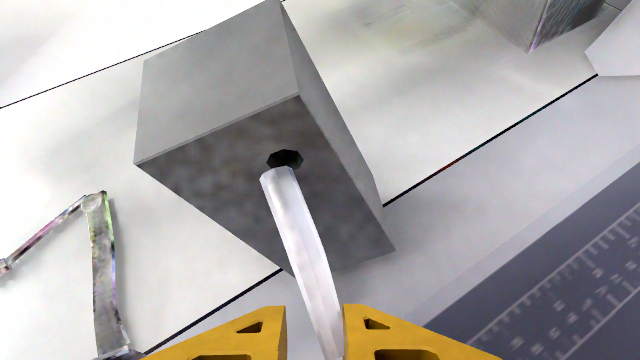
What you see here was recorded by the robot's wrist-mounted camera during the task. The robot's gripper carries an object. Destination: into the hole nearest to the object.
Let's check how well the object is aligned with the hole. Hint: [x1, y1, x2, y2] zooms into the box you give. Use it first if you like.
[160, 110, 350, 300]
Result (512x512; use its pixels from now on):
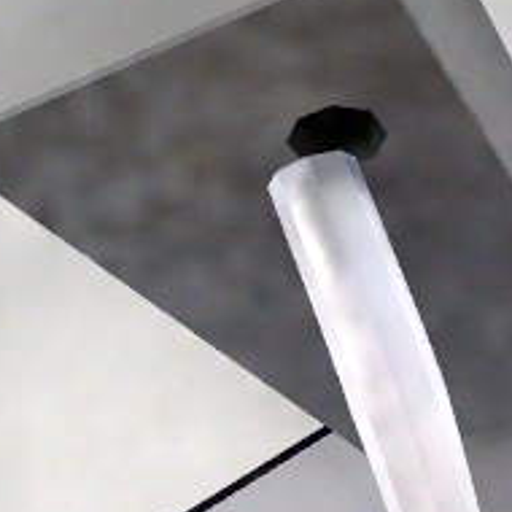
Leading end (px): (311, 171)
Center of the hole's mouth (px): (337, 138)
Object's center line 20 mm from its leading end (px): (386, 375)
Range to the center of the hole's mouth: 10.4 cm
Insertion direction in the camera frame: [-0.18, -0.80, 0.57]
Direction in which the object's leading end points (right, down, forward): [-0.35, -0.89, 0.28]
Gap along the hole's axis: 3 mm
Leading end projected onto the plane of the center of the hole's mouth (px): (307, 143)
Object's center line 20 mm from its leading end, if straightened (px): (340, 366)
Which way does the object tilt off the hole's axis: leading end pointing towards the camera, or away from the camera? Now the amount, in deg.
16.9° towards
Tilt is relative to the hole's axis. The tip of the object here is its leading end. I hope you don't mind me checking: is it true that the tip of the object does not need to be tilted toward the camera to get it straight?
Yes
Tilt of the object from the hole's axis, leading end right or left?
Left
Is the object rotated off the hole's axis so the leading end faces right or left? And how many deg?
10.5° left
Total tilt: 19.8°
